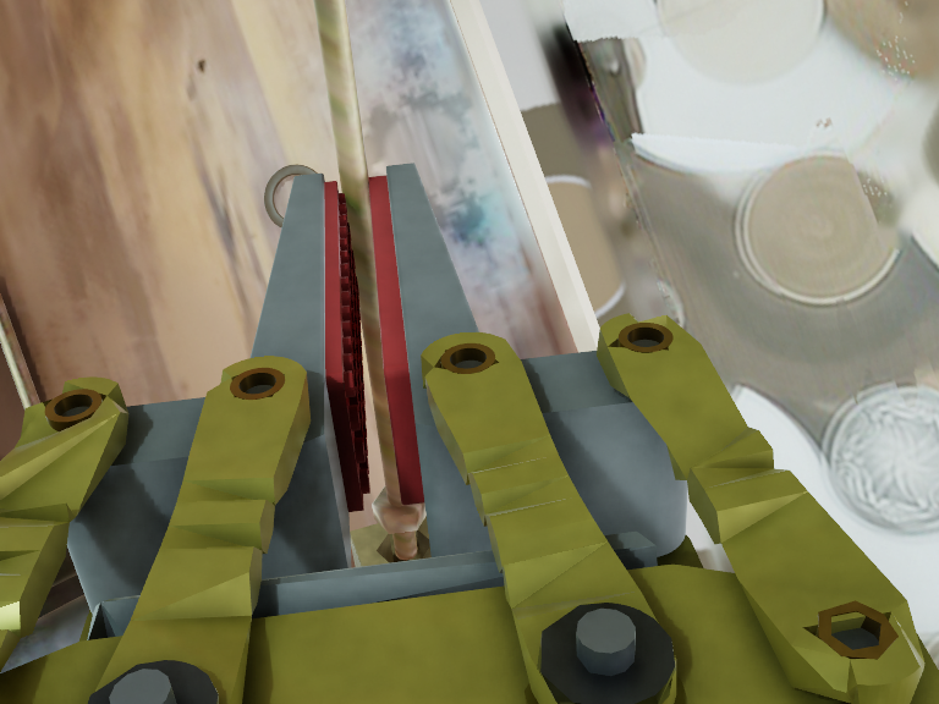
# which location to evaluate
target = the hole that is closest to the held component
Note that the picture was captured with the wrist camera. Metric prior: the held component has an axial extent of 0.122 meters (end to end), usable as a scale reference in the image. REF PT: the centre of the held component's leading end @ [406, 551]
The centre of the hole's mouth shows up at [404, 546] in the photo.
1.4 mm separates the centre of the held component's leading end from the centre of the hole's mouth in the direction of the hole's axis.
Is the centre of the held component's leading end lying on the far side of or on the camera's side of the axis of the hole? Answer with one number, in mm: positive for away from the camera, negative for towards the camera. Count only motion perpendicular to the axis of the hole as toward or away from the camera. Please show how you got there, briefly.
Leading end at [406, 551], hole at [404, 546]
Gap along the axis ≈ 1.4 mm
Pushed straight in, it lands at [407, 557]
Its miss has a component of 11.1 px towards the camera
Scale that way ≈ 3.23 px/mm
Offset = 11.1 / 3.23 = 3.4 mm
=> -3.4
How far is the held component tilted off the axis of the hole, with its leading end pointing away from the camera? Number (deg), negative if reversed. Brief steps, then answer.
Leading end at [406, 551]
50 mm back along its center line: [379, 355]
If it were straight, that would be at [372, 339]
The difference has a component of 14.6 px towards the camera
At about 2.83 px/mm, that's 14.6 / 2.83 = 5.2 mm
Its rear end leans asin(5.2 / 50) = 6° that way, so its leading end points away from the camera
=> +6
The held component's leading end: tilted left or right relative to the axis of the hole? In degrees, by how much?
1° left
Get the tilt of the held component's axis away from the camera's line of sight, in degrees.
44
